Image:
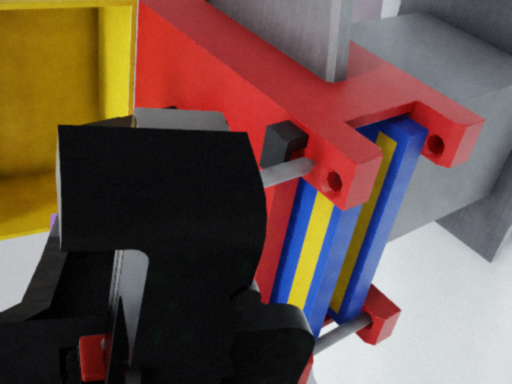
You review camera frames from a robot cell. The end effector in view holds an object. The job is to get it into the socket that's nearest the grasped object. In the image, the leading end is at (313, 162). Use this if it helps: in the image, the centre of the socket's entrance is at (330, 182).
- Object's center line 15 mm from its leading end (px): (283, 172)
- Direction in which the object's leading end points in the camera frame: [0.75, -0.25, 0.62]
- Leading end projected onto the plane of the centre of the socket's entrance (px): (316, 161)
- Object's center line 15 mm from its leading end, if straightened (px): (281, 173)
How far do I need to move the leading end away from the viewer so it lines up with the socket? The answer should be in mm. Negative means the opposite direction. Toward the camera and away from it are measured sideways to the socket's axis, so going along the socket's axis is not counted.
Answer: -4
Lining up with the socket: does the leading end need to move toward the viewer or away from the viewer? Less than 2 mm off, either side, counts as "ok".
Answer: Toward
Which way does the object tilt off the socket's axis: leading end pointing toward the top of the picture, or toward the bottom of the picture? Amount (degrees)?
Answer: 0°
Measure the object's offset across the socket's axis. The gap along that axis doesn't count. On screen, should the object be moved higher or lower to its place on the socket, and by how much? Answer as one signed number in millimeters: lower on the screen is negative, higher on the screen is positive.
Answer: -9 mm
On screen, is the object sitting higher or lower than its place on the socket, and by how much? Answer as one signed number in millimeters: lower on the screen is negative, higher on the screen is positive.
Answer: +9 mm
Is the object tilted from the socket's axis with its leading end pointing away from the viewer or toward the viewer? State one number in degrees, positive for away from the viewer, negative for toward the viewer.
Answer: 4
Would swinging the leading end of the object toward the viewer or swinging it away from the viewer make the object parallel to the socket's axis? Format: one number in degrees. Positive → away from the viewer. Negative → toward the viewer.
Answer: -4
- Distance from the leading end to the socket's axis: 9 mm
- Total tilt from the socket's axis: 4°
